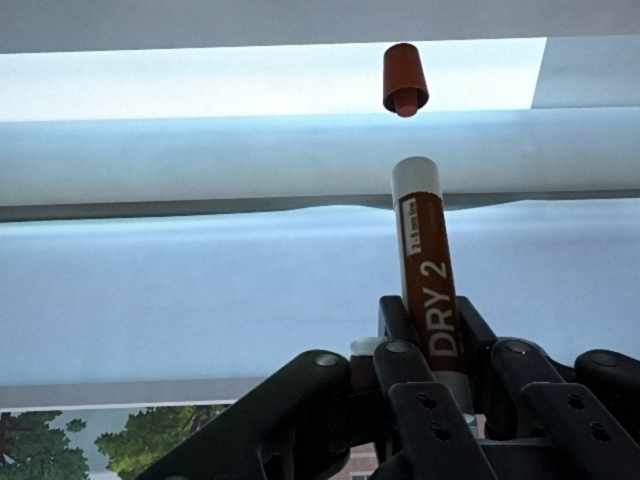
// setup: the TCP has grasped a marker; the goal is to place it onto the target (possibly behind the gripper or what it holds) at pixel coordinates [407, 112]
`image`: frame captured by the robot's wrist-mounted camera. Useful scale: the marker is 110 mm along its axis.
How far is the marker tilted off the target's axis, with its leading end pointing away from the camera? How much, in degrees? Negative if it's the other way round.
14

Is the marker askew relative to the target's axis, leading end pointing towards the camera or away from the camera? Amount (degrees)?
away, 14°

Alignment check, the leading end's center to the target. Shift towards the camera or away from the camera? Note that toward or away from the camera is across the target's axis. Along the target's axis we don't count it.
away

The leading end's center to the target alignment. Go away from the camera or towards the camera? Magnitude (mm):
away, 3.6 mm
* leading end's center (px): (414, 171)
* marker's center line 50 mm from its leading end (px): (428, 288)
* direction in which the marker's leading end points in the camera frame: [0.01, -0.83, 0.55]
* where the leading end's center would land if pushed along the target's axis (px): (406, 106)
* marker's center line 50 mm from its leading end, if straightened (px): (429, 301)
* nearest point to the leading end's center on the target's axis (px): (414, 175)
